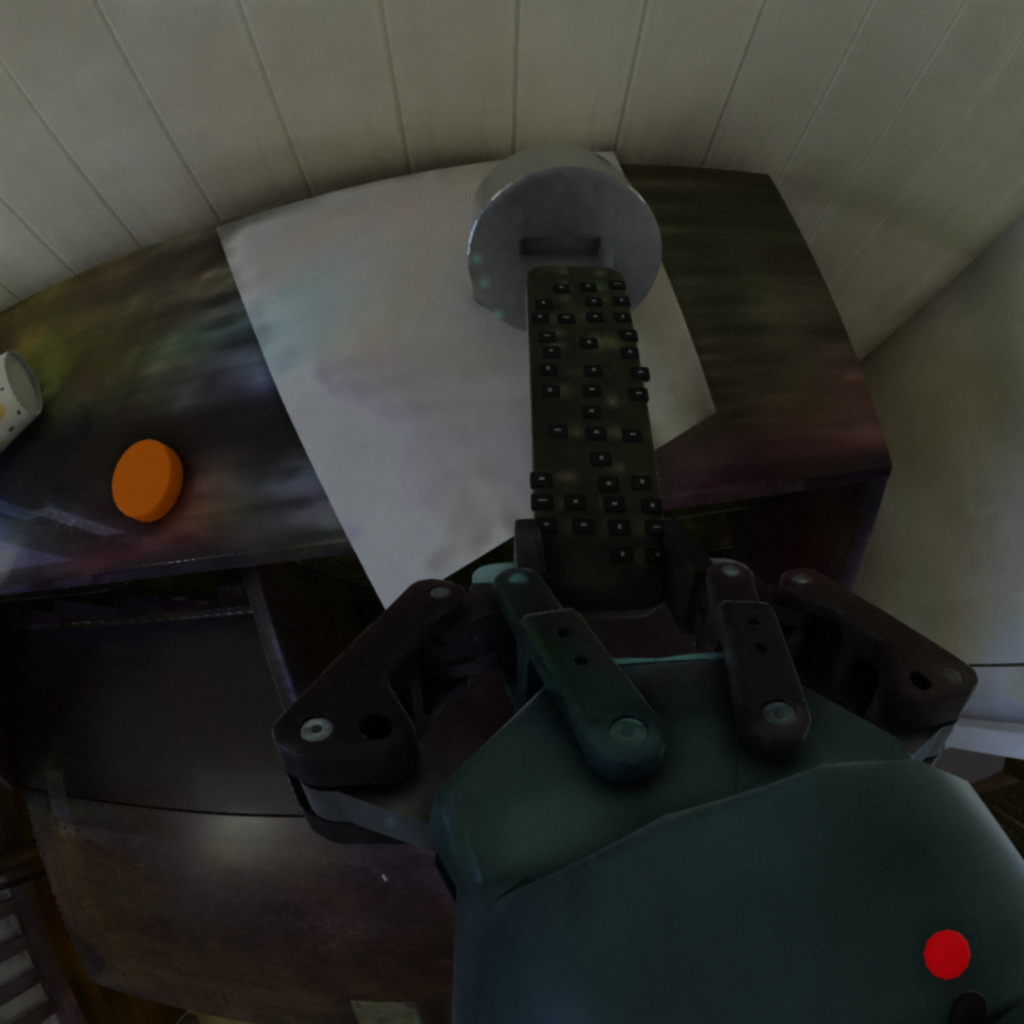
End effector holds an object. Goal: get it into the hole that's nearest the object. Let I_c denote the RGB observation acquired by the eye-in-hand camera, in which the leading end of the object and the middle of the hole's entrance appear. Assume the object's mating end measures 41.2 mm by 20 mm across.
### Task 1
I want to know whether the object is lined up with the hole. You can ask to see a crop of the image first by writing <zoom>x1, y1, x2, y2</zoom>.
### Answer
<zoom>290, 140, 710, 560</zoom>
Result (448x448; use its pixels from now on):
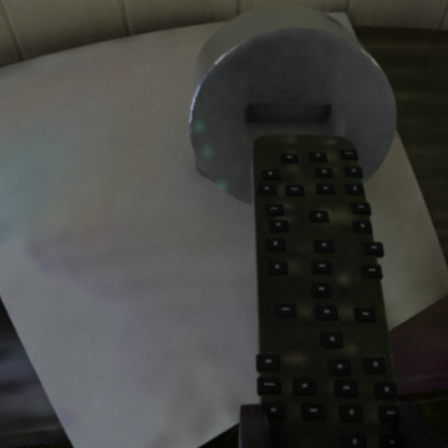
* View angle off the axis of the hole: 26 deg
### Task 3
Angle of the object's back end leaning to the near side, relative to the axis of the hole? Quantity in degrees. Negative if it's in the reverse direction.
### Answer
-14
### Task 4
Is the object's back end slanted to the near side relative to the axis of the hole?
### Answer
No
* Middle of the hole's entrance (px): (295, 126)
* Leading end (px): (301, 149)
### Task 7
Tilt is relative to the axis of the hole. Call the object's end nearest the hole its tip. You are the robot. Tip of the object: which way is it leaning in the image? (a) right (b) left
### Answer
a
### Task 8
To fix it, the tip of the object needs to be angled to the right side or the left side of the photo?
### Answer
It needs to be angled to the left side.
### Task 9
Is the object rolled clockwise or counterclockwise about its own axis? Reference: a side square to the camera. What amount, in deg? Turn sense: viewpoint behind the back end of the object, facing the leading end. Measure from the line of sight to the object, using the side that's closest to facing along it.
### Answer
10 deg clockwise
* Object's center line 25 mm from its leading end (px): (306, 193)
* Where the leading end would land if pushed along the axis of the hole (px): (294, 127)
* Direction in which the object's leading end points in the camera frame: [-0.01, -0.92, 0.38]
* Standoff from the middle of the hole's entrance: 22 mm
